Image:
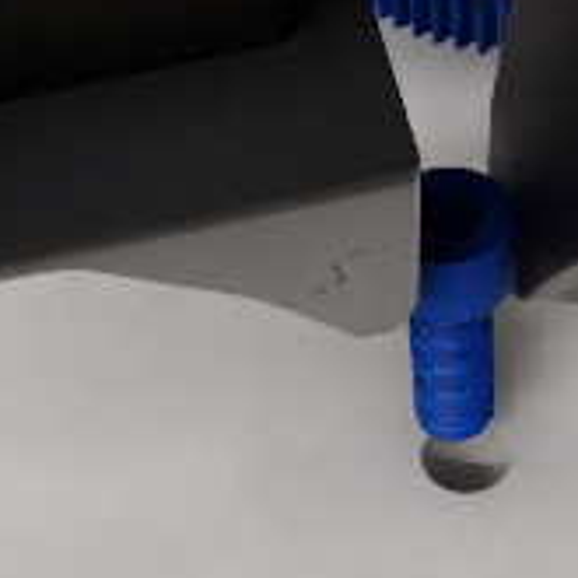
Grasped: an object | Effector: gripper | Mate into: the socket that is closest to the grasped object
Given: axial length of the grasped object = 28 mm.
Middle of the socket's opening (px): (467, 455)
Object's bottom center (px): (454, 410)
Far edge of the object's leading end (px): (452, 379)
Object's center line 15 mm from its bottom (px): (450, 312)
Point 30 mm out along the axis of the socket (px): (453, 249)
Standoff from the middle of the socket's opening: 1.9 mm
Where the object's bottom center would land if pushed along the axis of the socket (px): (455, 422)
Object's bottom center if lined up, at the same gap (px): (466, 443)
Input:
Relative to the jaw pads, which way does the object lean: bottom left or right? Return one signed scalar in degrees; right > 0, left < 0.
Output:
1
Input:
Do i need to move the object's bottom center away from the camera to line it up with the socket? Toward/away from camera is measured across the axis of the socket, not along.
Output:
No
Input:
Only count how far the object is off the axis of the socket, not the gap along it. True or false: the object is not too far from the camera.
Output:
False
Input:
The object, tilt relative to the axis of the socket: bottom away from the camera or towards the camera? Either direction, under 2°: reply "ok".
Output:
ok
